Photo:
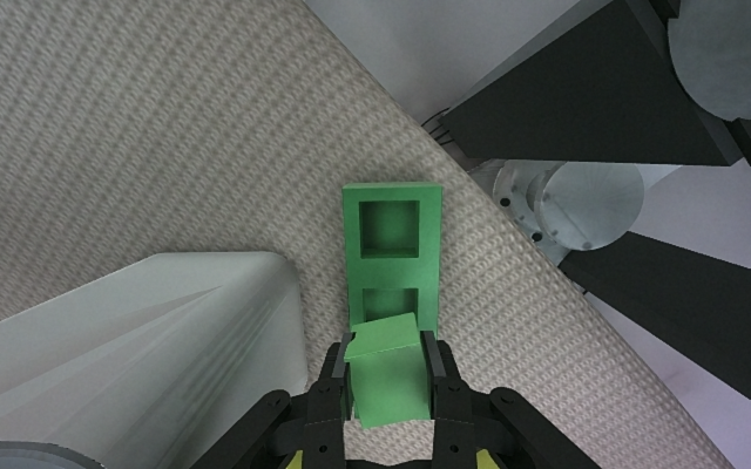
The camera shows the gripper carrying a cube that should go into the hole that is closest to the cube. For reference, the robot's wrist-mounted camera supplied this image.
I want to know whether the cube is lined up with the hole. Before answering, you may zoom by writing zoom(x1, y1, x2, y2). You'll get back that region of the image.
zoom(300, 230, 500, 430)
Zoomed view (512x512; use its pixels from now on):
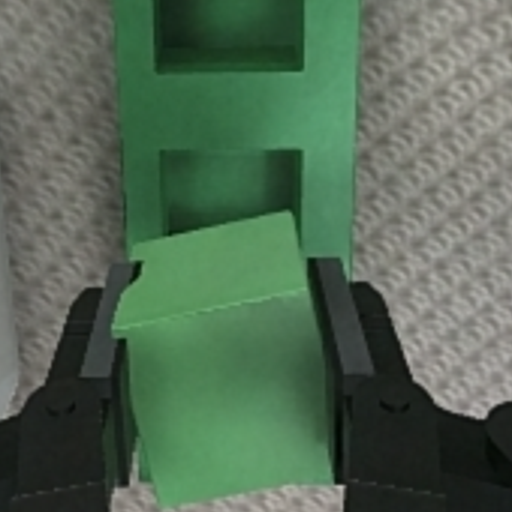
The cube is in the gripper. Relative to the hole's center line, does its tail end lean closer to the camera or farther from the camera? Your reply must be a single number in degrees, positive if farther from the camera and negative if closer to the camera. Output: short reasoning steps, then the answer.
Leading end at (230, 300)
30 mm back along its center line: (232, 382)
If it were straight, that would be at (233, 402)
The difference has a component of 18.8 px closer to the camera
At about 4.46 px/mm, that's 18.8 / 4.46 = 4.2 mm
Its tail end leans asin(4.2 / 30) = 8° that way, so its leading end points farther from the camera
=> -8
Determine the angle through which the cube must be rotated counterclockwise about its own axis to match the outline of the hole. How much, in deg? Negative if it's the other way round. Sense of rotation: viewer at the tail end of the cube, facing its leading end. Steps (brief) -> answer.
Across its leading end, its midline runs from (153, 316) to (309, 283)
Matched to the hole, that would run from (150, 300) to (311, 300)
So it's rolled about 13° counterclockwise
=> -13
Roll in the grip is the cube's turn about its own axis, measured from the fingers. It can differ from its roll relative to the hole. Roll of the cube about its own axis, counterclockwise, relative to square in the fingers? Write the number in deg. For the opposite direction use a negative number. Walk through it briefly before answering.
Across its leading end, its midline runs from (153, 316) to (309, 283)
Square in the fingers, that would run from (150, 301) to (311, 298)
So it's rolled about 11° counterclockwise
=> 11
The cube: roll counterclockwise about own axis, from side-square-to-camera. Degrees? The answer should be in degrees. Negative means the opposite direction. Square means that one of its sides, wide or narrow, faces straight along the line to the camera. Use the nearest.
12
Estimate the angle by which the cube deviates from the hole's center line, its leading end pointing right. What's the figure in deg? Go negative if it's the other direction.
0
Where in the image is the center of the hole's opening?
(231, 213)
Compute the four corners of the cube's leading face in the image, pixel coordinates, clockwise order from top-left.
(133, 242), (290, 208), (326, 356), (172, 388)
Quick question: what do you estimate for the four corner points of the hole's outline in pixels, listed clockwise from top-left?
(158, 149), (303, 148), (301, 274), (163, 274)
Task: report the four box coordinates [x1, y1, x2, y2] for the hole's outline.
[158, 148, 303, 274]
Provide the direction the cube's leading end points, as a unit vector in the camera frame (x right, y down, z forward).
[0.04, -0.12, 0.99]
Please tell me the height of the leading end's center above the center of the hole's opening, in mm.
34.0 mm
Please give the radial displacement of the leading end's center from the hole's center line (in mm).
2.2 mm
